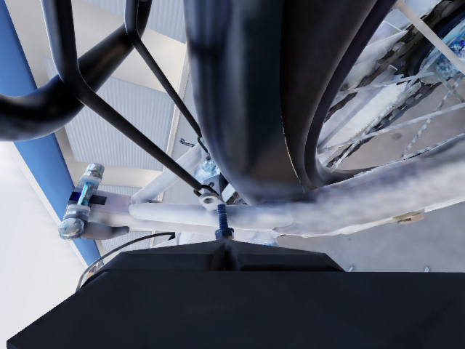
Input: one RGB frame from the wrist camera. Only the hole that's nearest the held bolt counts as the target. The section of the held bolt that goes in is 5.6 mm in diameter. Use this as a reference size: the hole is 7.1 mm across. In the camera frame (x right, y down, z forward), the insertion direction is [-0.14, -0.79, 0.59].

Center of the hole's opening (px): (209, 200)
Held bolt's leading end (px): (221, 205)
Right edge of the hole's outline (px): (214, 200)
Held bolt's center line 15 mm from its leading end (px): (223, 227)
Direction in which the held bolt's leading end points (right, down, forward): [-0.14, -0.79, 0.60]
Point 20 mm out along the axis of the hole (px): (210, 231)
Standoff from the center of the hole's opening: 2 mm
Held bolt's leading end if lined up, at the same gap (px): (209, 204)
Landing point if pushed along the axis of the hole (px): (221, 202)

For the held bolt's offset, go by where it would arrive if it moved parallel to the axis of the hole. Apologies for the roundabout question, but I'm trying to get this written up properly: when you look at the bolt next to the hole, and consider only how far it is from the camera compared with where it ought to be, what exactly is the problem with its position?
It's too far from the camera

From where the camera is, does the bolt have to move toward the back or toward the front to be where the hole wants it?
front

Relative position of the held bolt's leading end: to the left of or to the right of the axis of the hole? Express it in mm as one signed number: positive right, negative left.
+8

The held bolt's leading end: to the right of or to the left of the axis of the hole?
Right
